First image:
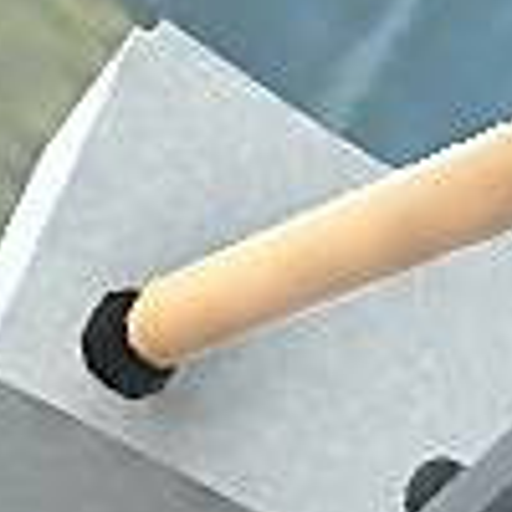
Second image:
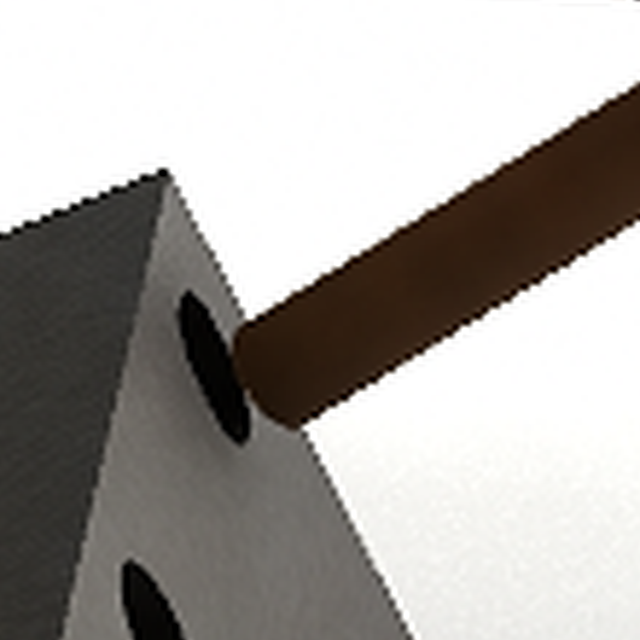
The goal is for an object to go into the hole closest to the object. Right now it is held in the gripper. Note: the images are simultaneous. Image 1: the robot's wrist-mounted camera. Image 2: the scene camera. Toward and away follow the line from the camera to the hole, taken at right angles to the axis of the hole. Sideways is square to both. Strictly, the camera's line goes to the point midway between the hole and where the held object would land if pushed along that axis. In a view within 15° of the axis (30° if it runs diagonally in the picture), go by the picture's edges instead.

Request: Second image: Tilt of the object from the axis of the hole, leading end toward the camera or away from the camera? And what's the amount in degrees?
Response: Away, 12 degrees
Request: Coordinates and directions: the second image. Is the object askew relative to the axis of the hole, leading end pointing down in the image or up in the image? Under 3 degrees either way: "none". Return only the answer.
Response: Down
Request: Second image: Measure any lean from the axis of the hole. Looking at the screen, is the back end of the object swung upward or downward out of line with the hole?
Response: upward
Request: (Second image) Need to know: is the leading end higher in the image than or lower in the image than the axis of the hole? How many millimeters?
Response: Lower, 1.7 mm
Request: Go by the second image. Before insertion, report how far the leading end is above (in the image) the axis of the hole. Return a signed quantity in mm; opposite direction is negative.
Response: -1.7
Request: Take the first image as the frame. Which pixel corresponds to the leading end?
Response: (160, 324)
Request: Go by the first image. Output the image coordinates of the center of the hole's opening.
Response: (132, 343)
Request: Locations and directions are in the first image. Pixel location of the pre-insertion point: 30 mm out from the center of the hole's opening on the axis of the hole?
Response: (268, 185)
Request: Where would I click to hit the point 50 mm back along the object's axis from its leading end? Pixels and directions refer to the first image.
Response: (435, 209)
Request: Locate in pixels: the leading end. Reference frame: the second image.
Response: (260, 382)
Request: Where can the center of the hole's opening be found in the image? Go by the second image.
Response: (214, 369)
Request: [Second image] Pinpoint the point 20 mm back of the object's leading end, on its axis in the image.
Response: (522, 222)
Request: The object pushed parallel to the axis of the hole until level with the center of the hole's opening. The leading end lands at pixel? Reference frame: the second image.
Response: (222, 397)
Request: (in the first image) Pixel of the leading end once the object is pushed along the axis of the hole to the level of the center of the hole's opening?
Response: (150, 337)
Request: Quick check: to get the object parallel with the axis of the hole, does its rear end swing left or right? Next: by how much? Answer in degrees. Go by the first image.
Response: Left, 12 degrees
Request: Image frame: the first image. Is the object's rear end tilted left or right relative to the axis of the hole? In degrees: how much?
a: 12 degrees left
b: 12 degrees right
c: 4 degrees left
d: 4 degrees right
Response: b
